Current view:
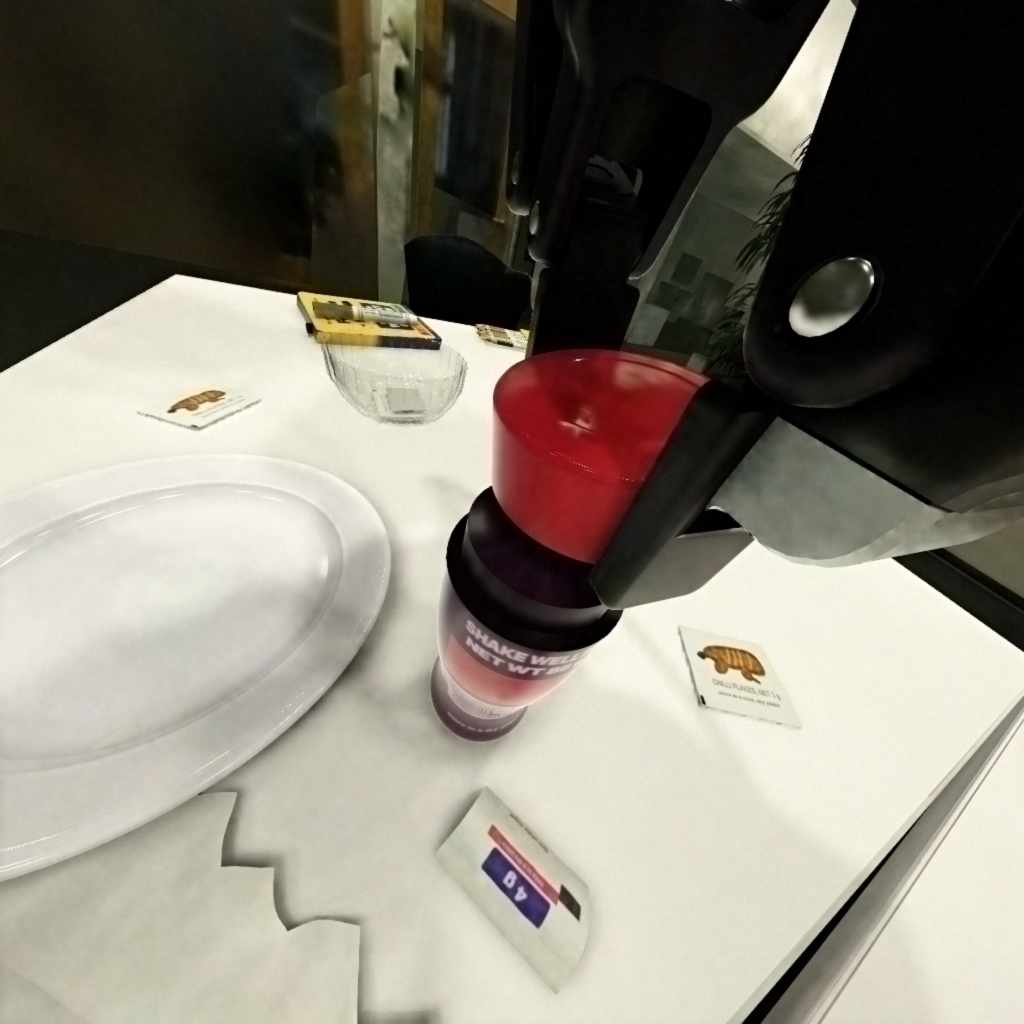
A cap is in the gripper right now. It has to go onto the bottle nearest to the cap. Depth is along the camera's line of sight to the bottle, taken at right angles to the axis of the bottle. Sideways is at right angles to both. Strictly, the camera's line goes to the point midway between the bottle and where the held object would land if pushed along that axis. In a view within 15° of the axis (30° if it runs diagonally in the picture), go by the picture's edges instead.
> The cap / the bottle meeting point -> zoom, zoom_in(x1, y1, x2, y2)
zoom_in(410, 350, 760, 700)
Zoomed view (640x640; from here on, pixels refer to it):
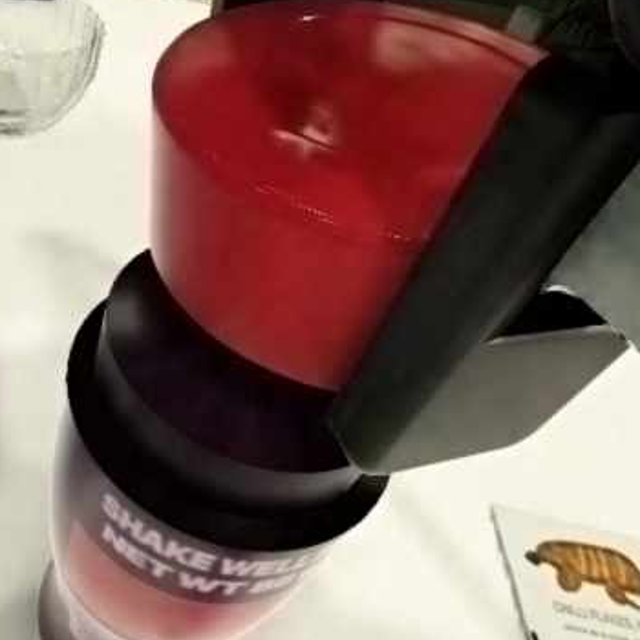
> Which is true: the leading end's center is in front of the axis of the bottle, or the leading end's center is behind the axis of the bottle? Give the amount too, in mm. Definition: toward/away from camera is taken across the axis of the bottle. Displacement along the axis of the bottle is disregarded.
8 mm behind
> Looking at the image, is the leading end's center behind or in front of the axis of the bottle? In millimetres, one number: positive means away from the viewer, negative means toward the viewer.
8
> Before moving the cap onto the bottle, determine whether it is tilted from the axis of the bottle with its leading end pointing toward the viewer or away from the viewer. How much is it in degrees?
8.4° away
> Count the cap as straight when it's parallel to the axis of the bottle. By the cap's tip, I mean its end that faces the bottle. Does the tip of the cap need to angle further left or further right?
Further left
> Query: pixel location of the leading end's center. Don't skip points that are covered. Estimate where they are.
(342, 234)
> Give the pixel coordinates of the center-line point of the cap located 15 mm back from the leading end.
(378, 129)
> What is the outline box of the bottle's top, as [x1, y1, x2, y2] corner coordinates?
[105, 233, 409, 473]
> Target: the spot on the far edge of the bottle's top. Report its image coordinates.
(301, 254)
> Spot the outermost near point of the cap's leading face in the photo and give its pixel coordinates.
(280, 377)
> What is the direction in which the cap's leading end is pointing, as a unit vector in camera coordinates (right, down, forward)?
[-0.06, 0.68, 0.73]
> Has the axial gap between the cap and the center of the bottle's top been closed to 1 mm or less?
no
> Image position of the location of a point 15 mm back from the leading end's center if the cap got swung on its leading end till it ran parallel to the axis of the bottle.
(398, 127)
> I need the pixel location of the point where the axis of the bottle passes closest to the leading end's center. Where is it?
(298, 251)
